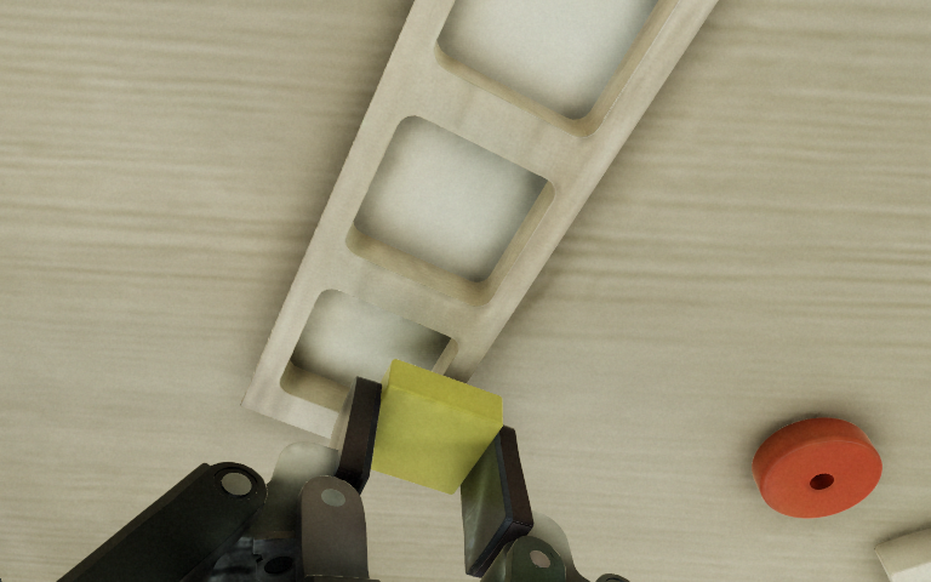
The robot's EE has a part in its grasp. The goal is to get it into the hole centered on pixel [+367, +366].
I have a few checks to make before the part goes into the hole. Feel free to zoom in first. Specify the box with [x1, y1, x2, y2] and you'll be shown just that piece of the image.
[130, 92, 620, 582]
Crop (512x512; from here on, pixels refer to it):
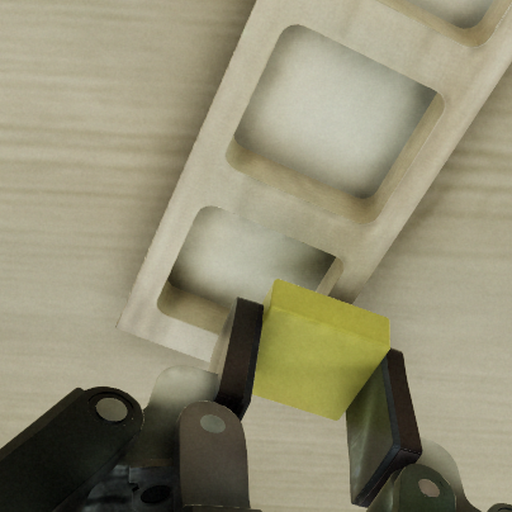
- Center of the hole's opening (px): (248, 286)
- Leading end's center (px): (310, 336)
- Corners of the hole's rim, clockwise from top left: (203, 200), (349, 262), (287, 360), (152, 309)
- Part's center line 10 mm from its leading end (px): (306, 366)
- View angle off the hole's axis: 40 deg
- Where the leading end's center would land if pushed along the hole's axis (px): (311, 317)
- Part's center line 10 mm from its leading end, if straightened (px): (307, 364)
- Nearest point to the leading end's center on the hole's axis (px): (244, 305)
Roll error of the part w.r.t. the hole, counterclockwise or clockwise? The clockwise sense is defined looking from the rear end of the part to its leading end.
Counterclockwise
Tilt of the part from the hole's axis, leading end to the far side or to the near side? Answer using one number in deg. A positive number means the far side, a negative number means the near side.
-3
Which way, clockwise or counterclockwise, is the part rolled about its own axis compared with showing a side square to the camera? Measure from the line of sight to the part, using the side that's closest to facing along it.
Clockwise
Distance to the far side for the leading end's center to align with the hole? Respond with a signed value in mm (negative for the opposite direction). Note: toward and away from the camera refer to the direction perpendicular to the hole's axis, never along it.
-7
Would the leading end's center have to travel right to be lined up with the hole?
No
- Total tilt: 3 deg
